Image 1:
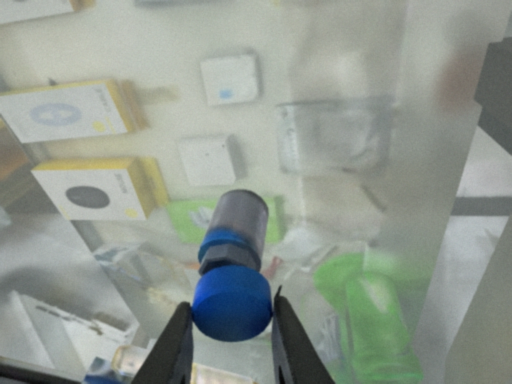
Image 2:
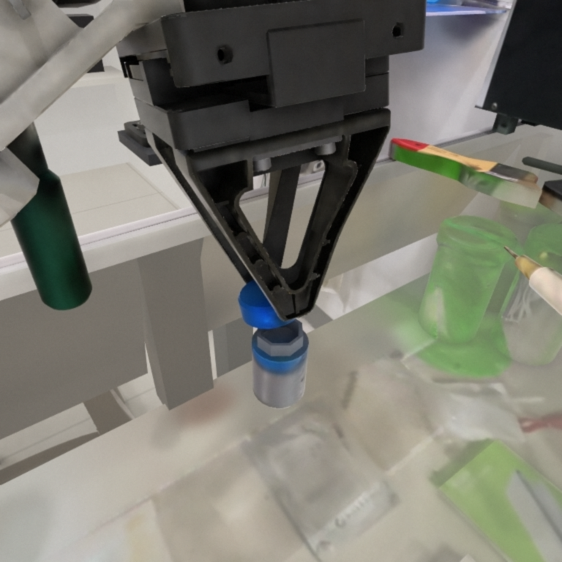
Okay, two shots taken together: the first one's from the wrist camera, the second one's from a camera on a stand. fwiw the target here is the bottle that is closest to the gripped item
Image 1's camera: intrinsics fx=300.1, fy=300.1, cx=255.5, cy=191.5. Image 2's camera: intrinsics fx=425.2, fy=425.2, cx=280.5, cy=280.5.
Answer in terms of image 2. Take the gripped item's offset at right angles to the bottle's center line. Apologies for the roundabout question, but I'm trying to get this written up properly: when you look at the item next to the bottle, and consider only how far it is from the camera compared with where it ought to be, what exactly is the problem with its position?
It's too far from the camera
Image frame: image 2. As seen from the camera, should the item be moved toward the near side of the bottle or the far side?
near
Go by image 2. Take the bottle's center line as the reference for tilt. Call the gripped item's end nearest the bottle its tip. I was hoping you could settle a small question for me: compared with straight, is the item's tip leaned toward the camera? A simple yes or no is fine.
Yes
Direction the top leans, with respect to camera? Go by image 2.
Away from the camera.
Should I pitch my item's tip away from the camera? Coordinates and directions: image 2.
Yes.
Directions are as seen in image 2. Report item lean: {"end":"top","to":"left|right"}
{"end":"top","to":"left"}
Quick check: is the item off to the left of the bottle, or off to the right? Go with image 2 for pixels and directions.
It's off to the left.
